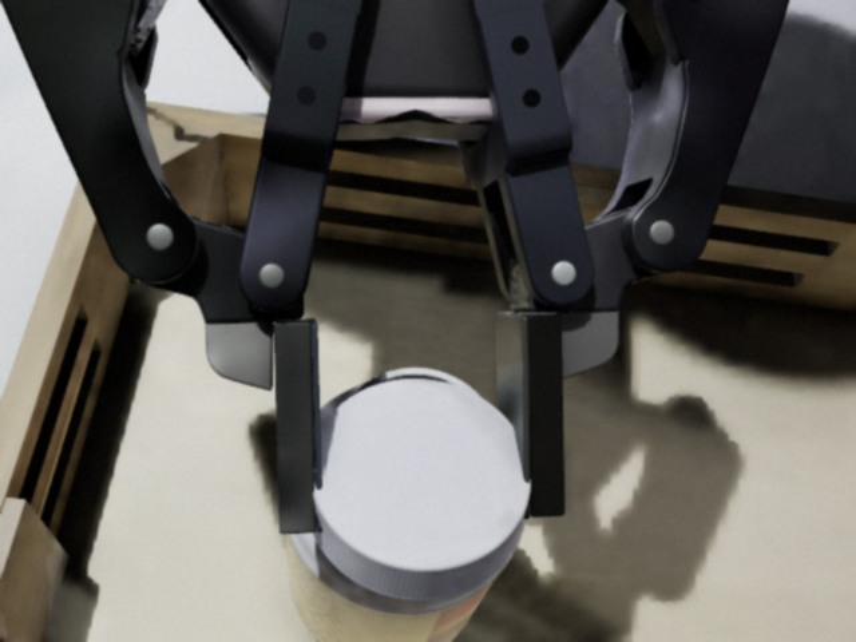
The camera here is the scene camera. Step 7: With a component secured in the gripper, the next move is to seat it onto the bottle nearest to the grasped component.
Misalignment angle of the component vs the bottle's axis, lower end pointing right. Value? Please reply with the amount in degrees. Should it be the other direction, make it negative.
4
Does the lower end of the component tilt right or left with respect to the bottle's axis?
right
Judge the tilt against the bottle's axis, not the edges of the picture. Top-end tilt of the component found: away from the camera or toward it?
The top end is tilted 10° away from the camera.
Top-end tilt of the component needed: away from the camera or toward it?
The top end needs tilting 10° toward the camera.
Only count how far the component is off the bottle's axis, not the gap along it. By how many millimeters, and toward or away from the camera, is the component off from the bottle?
16 mm toward the camera.
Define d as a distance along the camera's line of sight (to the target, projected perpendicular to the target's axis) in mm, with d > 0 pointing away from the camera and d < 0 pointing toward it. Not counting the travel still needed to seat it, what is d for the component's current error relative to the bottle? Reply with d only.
-16
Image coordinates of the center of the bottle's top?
[419, 442]
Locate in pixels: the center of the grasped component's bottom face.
[415, 499]
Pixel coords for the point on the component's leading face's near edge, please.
[386, 597]
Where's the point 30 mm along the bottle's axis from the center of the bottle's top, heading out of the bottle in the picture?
[436, 376]
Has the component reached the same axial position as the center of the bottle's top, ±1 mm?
no
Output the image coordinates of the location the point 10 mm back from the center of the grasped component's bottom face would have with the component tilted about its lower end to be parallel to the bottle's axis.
[421, 479]
